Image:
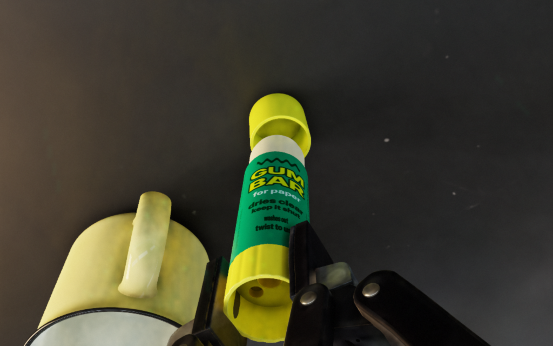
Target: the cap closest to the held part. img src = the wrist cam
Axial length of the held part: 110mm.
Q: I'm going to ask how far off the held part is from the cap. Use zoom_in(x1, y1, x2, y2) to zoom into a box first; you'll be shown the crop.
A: zoom_in(170, 60, 390, 280)
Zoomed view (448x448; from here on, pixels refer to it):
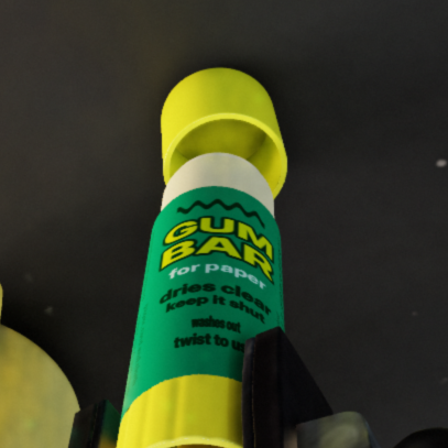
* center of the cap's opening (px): (225, 169)
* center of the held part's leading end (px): (218, 196)
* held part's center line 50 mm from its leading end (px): (211, 307)
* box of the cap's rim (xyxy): [169, 118, 281, 217]
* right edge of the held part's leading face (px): (268, 191)
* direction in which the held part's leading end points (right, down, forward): [0.03, -0.48, 0.88]
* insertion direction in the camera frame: [-0.07, -0.53, 0.85]
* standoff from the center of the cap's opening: 3.7 mm
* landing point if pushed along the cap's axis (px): (217, 189)
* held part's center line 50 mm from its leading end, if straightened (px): (235, 317)
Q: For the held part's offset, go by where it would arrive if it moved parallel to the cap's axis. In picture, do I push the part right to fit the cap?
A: Yes
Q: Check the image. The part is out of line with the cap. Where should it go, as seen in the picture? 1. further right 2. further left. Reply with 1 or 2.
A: 1
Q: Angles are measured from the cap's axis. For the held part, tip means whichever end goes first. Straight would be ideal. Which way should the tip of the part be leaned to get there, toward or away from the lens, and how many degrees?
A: Toward the lens, 3.9°
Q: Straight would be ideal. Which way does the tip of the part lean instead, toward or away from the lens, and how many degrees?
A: Away from the lens, 3.9°
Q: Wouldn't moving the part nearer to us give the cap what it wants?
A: Yes
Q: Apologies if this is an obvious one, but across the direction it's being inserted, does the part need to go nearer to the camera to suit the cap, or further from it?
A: nearer
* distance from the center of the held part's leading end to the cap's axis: 6.0 mm
